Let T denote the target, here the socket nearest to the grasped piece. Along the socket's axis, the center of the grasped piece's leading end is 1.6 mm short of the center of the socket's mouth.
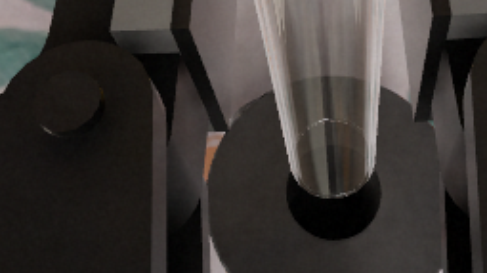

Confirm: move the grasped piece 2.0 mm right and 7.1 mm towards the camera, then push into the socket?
Not yet. Swing the grasped piece's tail end 6 deg right and 3 deg towards the camera, pivoting on its leading end. Then make that move, and push it straight in.

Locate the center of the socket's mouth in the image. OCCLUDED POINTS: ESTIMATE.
[333, 191]

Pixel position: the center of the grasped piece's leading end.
[332, 157]

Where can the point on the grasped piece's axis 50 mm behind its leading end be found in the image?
[324, 49]

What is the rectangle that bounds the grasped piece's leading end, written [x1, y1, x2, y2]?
[289, 118, 374, 199]

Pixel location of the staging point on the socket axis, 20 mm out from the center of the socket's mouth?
[340, 165]

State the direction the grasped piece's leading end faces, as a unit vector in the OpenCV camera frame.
[0.02, 0.54, 0.84]

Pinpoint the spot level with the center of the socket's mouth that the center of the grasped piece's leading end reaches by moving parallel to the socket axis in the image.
[331, 159]
